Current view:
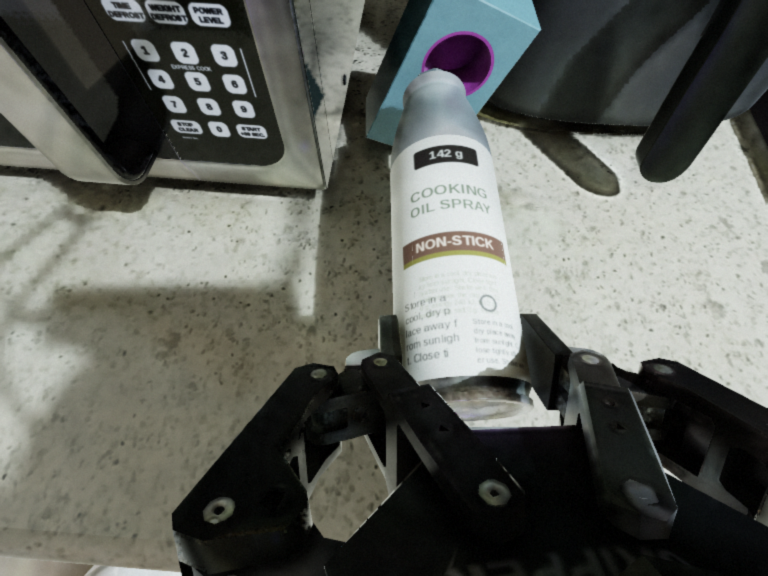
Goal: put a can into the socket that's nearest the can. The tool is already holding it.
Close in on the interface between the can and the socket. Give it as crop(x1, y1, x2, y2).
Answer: crop(280, 0, 630, 350)
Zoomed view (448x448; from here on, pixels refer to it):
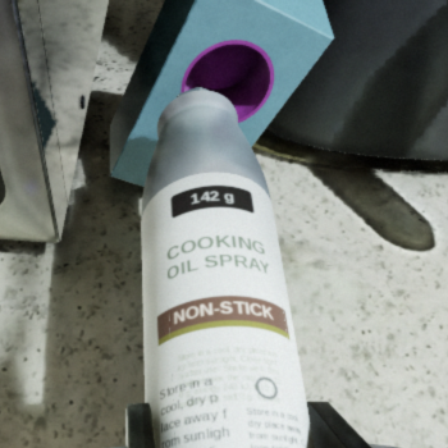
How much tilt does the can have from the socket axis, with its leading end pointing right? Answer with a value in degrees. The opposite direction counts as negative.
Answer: 0
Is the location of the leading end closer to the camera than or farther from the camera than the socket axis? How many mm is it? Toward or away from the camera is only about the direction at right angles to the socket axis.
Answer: Closer, 7 mm
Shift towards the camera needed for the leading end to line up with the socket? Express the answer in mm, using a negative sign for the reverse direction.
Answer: -7
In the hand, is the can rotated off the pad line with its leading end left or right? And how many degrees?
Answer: 0°
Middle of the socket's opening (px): [227, 86]
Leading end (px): [195, 112]
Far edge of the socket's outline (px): [230, 122]
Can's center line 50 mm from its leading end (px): [203, 192]
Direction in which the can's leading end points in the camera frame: [-0.01, -0.90, 0.44]
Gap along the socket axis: 22 mm
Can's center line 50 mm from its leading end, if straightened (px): [204, 192]
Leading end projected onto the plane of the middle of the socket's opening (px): [192, 80]
